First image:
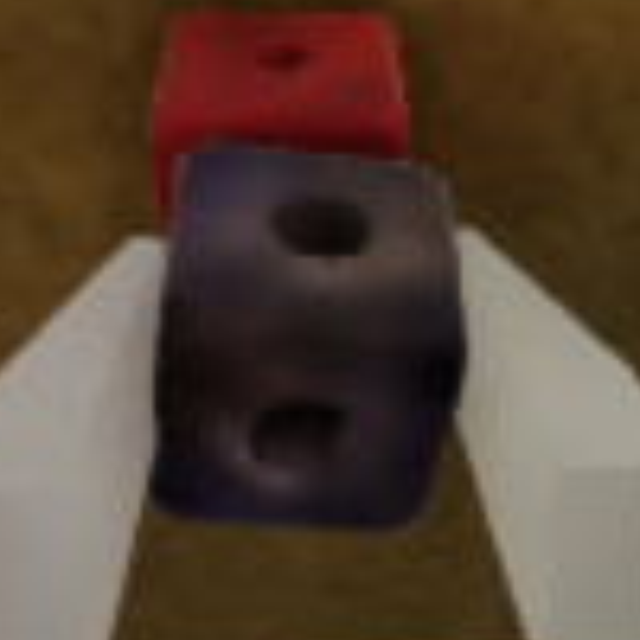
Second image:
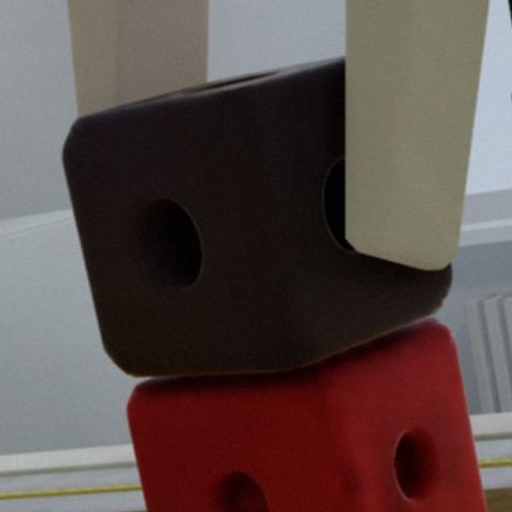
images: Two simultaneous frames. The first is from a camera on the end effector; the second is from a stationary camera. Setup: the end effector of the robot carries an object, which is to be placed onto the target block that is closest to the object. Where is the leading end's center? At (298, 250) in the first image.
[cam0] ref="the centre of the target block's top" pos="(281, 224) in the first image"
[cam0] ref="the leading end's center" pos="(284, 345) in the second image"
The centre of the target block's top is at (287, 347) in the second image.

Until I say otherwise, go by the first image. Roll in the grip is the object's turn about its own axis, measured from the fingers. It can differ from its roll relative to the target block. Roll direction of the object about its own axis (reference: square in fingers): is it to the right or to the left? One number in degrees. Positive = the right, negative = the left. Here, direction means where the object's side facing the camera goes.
9
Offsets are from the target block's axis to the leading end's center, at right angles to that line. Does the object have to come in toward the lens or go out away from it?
in
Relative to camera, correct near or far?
Near
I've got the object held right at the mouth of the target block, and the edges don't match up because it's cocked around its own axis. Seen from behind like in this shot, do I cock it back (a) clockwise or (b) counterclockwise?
b
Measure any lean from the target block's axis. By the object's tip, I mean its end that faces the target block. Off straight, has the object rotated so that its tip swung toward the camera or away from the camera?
Toward the camera
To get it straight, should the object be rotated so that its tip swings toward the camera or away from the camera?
Away from the camera
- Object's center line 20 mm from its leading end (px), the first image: (301, 351)
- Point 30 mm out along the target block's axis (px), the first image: (281, 375)
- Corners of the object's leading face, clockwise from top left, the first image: (183, 133), (444, 160), (397, 351), (164, 332)
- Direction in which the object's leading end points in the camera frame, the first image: [-0.06, -0.58, 0.81]
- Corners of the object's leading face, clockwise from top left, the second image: (105, 382), (275, 319), (465, 306), (294, 375)
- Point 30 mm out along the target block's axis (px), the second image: (245, 121)
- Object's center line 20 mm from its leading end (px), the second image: (253, 193)
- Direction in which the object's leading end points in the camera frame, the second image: [0.22, 0.96, 0.20]
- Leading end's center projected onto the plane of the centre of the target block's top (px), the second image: (285, 352)
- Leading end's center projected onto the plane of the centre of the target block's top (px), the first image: (298, 246)
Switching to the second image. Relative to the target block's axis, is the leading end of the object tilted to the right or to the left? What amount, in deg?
Right, 1°
